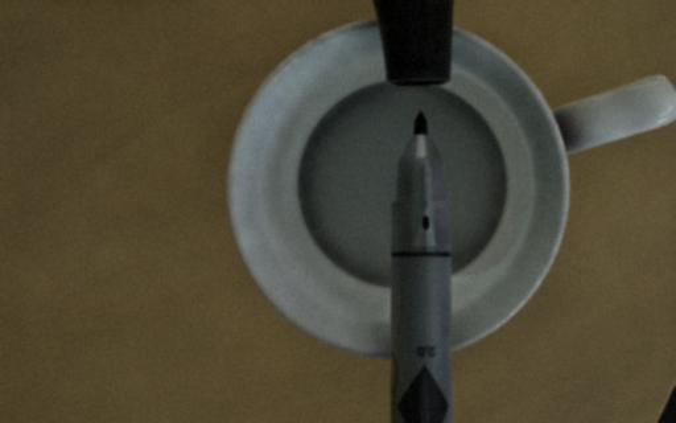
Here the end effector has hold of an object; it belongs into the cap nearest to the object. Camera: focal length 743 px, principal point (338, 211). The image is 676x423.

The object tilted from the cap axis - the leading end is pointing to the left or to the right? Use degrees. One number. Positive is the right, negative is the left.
-1

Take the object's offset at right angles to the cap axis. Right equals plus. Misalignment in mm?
0.6 mm

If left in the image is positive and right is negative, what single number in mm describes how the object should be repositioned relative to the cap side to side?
+0.6 mm

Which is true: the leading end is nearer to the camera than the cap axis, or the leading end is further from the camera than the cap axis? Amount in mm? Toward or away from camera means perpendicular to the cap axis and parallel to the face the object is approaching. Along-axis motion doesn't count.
Unclear from this view: somewhere between 9.0 mm nearer and 4.0 mm further. A closer look or another angle would help.

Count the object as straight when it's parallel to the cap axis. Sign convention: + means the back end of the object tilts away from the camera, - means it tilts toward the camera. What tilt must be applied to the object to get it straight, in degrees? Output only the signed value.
+7

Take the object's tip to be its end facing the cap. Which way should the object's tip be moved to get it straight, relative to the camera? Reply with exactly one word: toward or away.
toward

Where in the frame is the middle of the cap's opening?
(418, 82)

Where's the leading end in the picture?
(420, 109)

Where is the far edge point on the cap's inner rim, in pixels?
(418, 85)

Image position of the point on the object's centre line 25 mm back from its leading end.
(420, 206)

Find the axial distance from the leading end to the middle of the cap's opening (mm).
6.6

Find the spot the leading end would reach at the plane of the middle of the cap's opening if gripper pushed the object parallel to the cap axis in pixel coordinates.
(420, 83)

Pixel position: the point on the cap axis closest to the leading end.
(418, 108)

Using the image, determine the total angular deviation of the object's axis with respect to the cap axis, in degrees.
7
